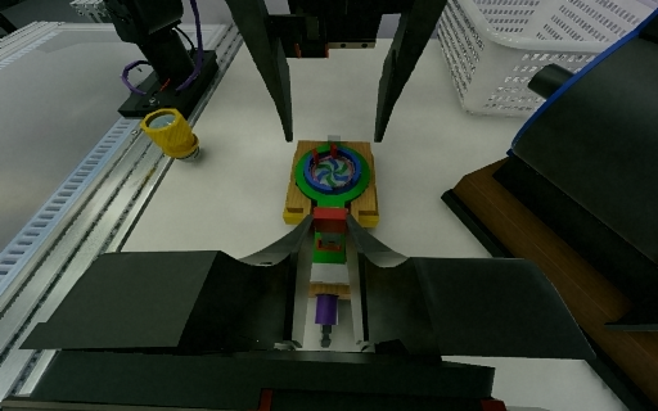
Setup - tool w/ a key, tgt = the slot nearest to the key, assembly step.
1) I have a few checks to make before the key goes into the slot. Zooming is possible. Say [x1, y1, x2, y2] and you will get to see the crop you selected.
[260, 190, 390, 320]
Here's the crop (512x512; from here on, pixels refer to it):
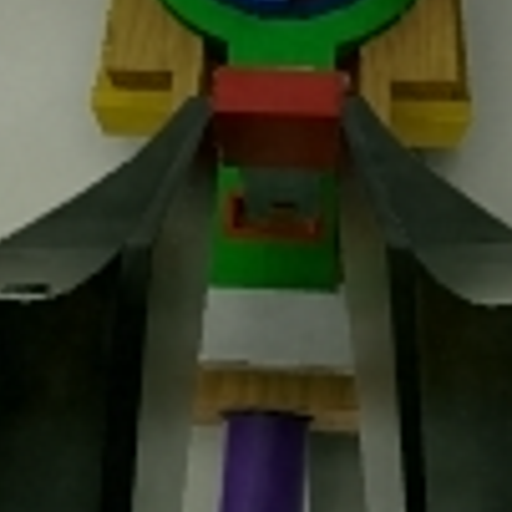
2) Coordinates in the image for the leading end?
[283, 214]
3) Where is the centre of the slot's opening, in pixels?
[274, 214]
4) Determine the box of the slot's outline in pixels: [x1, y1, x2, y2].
[235, 200, 312, 230]
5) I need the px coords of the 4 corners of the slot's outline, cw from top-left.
[237, 200], [312, 202], [312, 230], [235, 227]
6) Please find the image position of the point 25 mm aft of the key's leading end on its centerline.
[280, 162]
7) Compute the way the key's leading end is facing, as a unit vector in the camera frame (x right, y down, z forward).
[0.03, 0.56, 0.83]
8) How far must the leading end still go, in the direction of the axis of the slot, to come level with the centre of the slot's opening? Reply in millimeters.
Unclear at this size: roughly 0 to 18 mm. A closer look would settle it.
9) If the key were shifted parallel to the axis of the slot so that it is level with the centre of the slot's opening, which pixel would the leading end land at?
[283, 223]
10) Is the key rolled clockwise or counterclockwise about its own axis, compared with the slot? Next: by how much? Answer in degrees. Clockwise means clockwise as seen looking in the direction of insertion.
0°
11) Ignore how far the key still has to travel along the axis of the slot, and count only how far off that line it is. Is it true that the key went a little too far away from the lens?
No
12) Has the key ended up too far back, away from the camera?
No
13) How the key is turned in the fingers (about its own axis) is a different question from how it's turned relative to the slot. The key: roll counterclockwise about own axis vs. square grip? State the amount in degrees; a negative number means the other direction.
-1
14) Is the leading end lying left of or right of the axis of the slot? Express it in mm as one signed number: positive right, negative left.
2
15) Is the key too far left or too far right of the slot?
right
